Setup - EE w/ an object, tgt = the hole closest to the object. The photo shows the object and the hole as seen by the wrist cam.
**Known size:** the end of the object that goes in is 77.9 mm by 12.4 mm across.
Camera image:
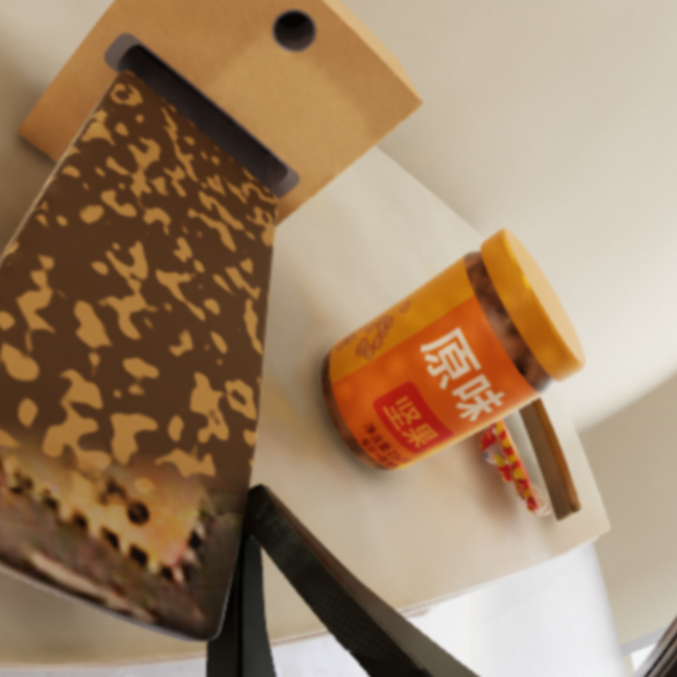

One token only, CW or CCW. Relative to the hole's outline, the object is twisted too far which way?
CW
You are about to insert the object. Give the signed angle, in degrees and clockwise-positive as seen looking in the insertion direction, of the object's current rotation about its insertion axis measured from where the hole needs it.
+2°
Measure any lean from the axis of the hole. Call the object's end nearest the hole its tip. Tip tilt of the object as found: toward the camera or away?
As found, the tip is tilted 4° toward the camera.
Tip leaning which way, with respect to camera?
Toward the camera.
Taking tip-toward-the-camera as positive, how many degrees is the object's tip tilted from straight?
4 degrees
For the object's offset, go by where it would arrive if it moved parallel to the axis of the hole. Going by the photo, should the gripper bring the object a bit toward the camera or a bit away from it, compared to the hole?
A bit toward the camera, 4.2 mm.
